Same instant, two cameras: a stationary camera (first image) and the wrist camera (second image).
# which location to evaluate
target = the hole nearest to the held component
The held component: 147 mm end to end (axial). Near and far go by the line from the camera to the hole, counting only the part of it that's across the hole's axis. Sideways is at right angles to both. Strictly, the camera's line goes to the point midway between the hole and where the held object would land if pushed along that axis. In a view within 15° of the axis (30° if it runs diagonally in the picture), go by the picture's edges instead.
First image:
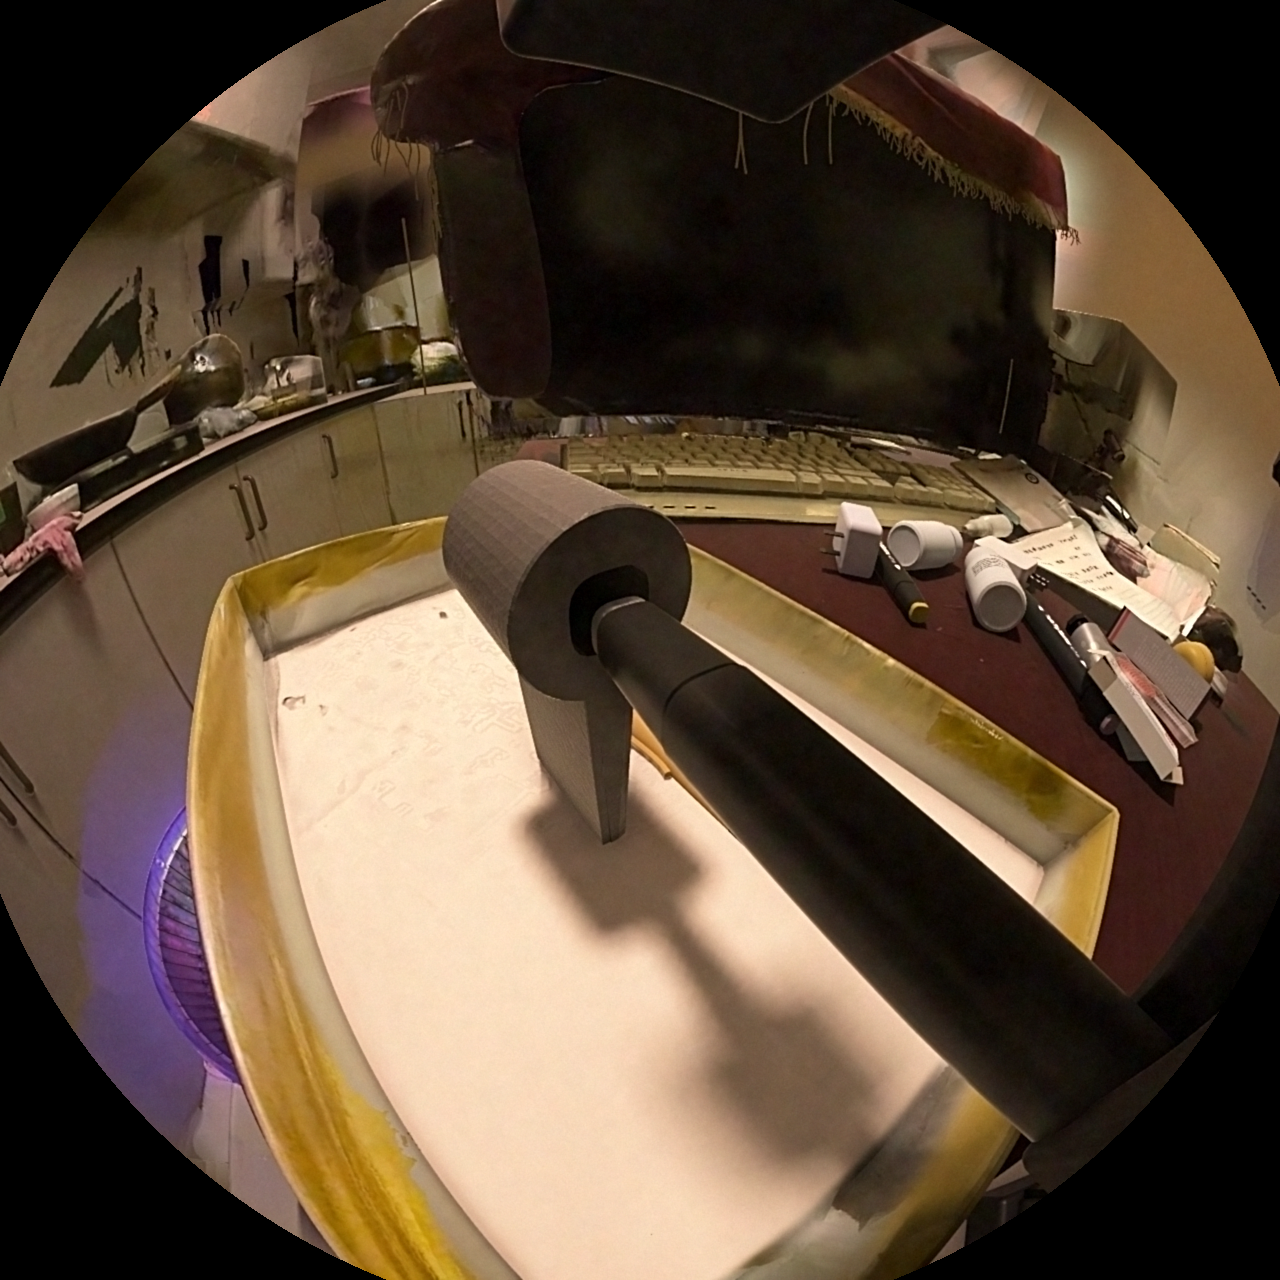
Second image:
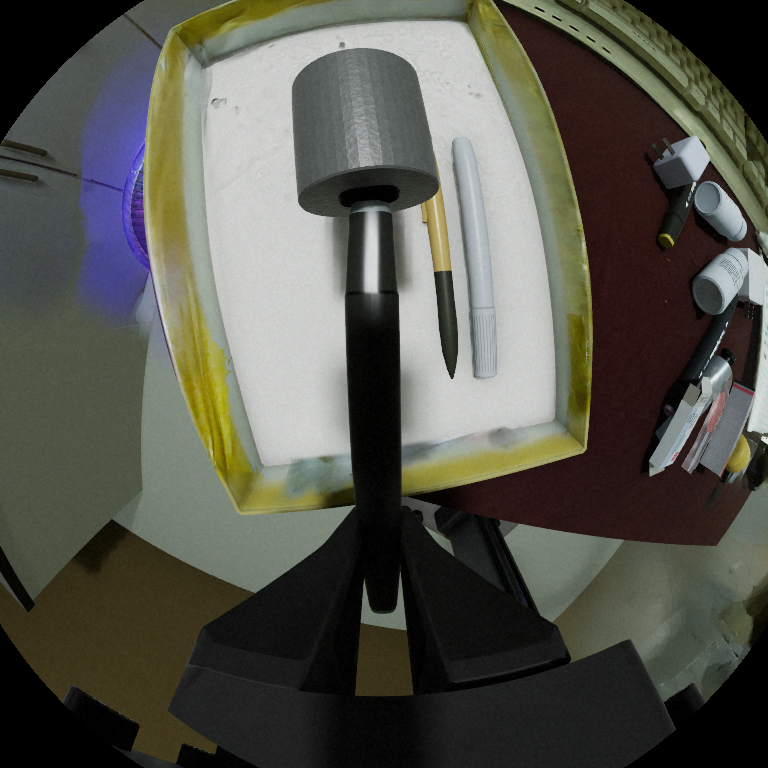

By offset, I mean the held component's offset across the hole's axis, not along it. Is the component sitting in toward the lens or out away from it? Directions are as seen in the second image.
out

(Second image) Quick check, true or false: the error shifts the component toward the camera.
False

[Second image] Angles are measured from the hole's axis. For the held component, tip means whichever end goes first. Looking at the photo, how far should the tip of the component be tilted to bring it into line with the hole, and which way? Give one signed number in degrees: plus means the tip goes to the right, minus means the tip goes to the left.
-6°

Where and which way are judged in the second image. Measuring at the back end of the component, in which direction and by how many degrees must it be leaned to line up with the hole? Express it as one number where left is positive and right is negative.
-6°

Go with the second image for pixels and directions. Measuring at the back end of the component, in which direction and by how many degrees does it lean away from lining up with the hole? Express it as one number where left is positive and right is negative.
+6°
